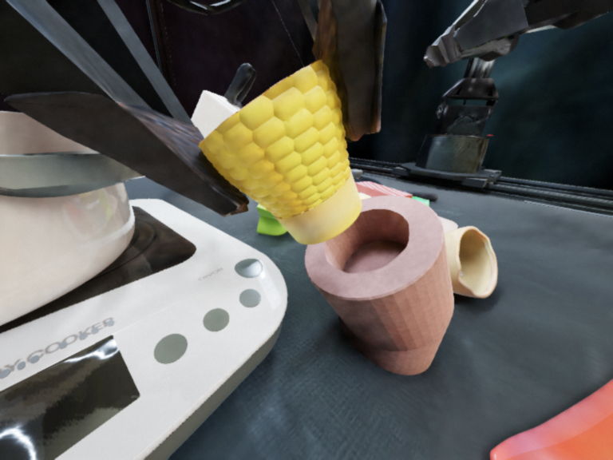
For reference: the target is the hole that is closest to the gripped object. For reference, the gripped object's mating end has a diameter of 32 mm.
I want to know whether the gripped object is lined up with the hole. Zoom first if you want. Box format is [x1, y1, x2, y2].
[220, 60, 510, 350]
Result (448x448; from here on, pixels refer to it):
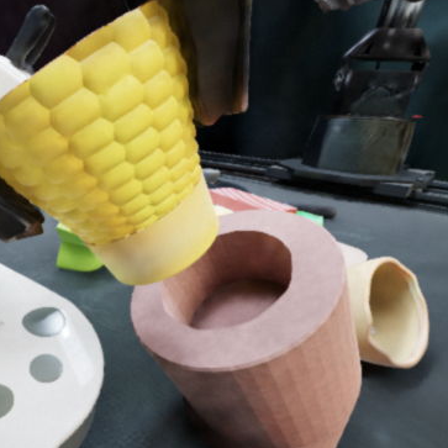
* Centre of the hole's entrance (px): (221, 274)
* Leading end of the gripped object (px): (164, 246)
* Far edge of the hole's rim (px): (200, 241)
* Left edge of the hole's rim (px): (161, 303)
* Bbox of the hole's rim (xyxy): [161, 230, 291, 329]
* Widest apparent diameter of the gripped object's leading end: 118 px
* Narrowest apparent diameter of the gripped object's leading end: 55 px
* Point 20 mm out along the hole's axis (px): (191, 211)
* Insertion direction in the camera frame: [0.47, 0.70, 0.54]
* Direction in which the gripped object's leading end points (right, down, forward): [0.50, 0.74, 0.46]
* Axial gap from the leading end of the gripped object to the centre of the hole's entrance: 15.9 mm
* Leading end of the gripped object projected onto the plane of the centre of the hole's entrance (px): (190, 291)
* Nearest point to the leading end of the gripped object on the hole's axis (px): (198, 226)

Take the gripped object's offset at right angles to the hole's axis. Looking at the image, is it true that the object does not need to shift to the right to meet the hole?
No

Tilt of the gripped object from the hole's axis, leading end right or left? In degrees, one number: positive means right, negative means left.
1

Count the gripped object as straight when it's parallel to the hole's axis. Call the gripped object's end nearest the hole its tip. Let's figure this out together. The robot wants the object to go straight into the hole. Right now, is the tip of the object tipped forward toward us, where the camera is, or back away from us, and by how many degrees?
Forward toward us, 5 degrees.
